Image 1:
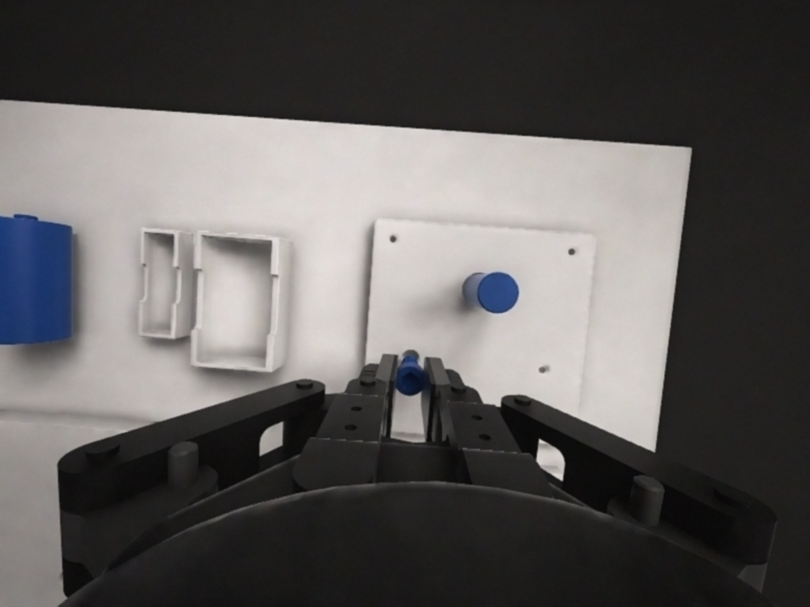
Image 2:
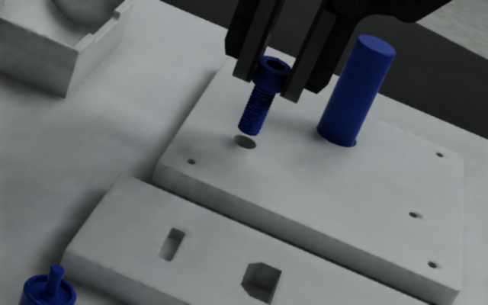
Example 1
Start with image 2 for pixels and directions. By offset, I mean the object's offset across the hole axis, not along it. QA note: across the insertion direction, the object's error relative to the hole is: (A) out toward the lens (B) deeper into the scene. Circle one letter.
A
